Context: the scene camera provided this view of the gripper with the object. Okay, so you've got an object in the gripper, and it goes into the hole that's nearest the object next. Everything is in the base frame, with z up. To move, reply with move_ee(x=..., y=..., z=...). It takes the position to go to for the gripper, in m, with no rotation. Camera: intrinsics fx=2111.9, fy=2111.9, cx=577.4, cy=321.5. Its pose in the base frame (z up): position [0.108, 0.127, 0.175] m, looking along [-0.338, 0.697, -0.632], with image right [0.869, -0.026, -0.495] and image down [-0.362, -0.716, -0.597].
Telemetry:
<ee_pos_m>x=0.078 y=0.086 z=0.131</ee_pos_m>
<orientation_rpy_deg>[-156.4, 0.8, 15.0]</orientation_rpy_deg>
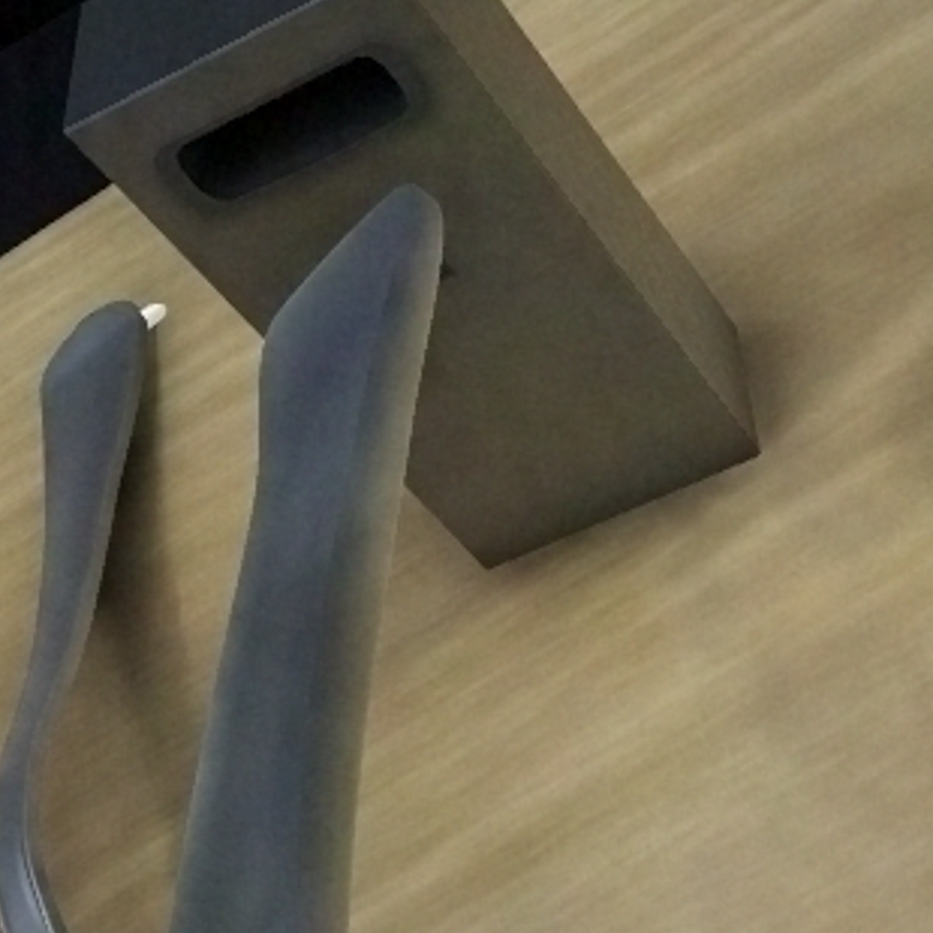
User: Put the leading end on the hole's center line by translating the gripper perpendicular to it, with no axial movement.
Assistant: move_ee(x=0.072, y=0.086, z=0.134)
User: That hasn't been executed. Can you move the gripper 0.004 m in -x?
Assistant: move_ee(x=0.074, y=0.086, z=0.131)
